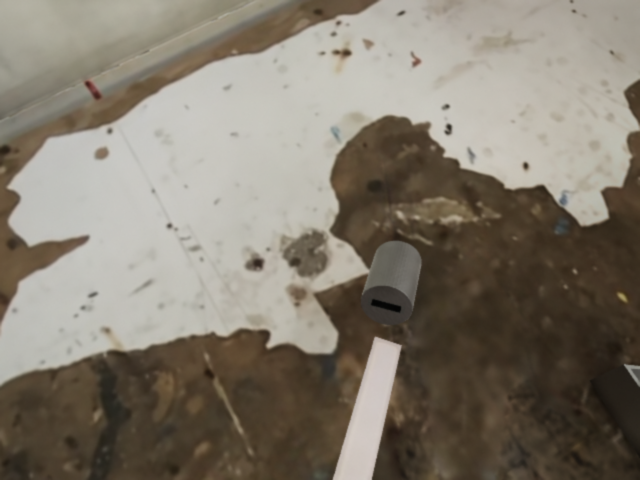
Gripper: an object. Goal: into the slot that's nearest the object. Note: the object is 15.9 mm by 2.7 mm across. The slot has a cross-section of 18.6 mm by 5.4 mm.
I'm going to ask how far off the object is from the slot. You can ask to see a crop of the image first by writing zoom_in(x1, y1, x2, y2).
zoom_in(310, 260, 480, 430)
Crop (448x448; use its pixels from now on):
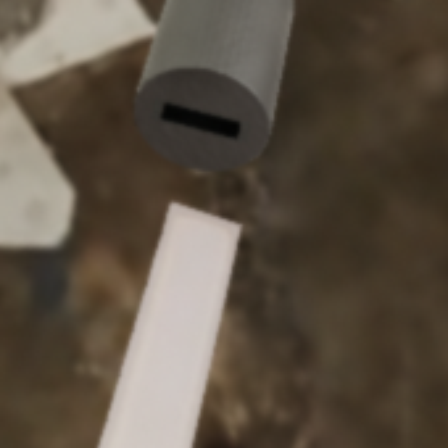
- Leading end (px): [204, 217]
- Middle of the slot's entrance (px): [200, 120]
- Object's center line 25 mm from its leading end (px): [183, 298]
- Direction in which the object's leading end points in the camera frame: [0.28, -0.50, 0.82]
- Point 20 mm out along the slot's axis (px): [185, 179]
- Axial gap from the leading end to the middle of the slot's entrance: 28.3 mm
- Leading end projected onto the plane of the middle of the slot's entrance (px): [224, 132]
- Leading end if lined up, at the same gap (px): [179, 205]

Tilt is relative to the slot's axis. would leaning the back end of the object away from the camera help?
yes

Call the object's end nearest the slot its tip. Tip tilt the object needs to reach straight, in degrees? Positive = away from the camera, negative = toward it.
-4°

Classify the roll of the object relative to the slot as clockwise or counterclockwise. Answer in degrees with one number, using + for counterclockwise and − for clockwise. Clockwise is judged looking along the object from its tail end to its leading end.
-4

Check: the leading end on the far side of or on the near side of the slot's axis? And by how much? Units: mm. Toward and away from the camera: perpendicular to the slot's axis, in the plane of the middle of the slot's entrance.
1.6 mm to the far side

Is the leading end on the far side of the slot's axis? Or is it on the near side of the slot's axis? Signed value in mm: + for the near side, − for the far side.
-1.6

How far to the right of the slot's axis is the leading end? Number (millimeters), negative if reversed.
6.0
